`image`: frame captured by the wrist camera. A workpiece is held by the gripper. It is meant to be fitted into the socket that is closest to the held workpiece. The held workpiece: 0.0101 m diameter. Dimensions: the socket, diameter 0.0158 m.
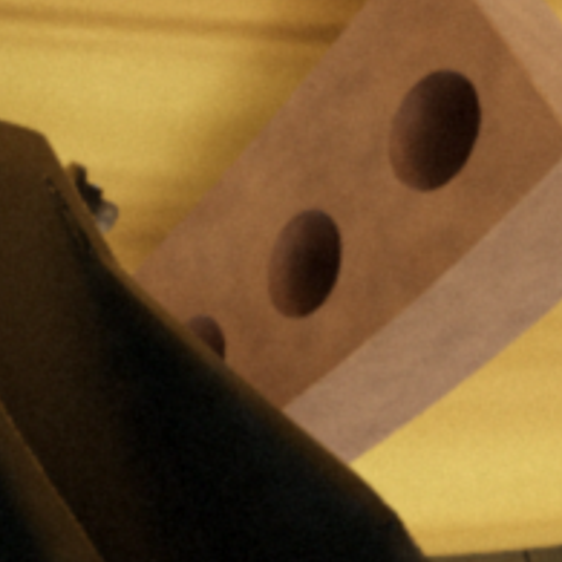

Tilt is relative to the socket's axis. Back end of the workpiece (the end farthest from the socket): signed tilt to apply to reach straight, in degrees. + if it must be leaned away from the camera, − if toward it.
-7°

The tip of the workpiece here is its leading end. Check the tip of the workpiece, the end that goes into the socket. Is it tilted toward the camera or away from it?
Toward the camera

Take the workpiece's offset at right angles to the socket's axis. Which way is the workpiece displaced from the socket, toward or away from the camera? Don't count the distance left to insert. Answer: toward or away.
away

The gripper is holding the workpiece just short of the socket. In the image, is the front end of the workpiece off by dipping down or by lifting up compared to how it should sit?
down

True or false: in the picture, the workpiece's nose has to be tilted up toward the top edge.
True

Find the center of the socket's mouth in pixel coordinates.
(302, 263)

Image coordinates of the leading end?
(112, 219)

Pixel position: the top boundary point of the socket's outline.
(316, 208)

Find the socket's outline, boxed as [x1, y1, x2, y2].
[266, 208, 341, 319]

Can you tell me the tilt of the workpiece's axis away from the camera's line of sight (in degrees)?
72 degrees

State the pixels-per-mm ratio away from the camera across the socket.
4.5

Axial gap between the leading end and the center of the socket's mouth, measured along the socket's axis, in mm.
27 mm

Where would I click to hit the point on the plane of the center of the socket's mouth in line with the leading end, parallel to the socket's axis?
(279, 260)
